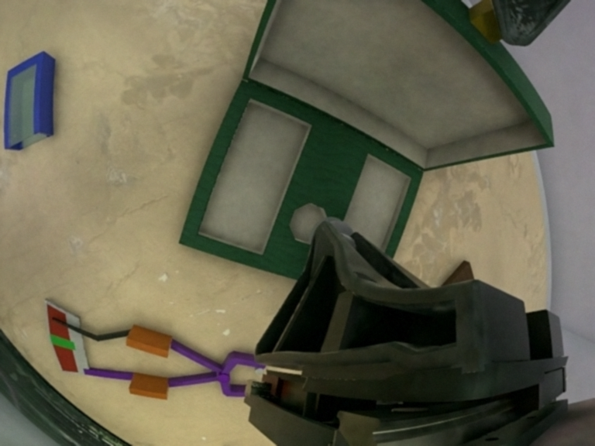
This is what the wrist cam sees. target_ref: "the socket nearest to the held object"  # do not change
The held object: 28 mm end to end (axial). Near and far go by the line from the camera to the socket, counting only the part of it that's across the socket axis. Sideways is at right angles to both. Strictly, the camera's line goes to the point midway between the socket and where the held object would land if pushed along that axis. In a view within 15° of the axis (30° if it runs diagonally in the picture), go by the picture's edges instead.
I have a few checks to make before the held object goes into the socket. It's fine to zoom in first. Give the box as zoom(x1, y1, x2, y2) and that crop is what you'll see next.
zoom(240, 160, 350, 270)
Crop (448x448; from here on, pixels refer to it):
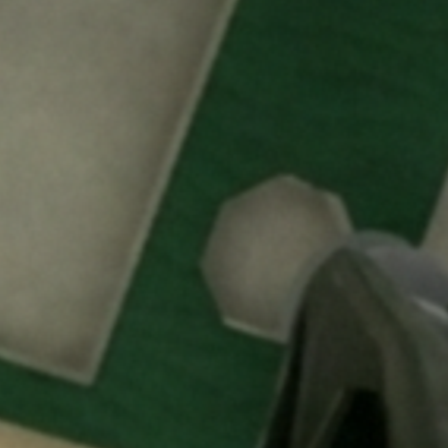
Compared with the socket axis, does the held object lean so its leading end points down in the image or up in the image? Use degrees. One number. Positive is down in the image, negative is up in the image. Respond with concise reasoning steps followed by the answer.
Leading end at (360, 311)
10 mm back along its center line: (382, 329)
If it were straight, that would be at (386, 325)
The difference has a component of 5.4 px down in the image
At about 6.76 px/mm, that's 5.4 / 6.76 = 0.8 mm
Its back end leans asin(0.8 / 10) = 5° that way, so its leading end points up in the image
Answer: -5
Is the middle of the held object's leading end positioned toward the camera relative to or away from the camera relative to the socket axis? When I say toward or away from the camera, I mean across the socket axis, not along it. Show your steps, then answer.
Leading end at (360, 311), socket at (284, 260)
Gap along the axis ≈ 30.8 mm
Pushed straight in, it lands at (297, 276)
Its miss has a component of 18.7 px away from the camera
Scale that way ≈ 5.11 px/mm
Offset = 18.7 / 5.11 = 3.7 mm
Answer: Away
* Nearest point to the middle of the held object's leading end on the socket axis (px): (346, 293)
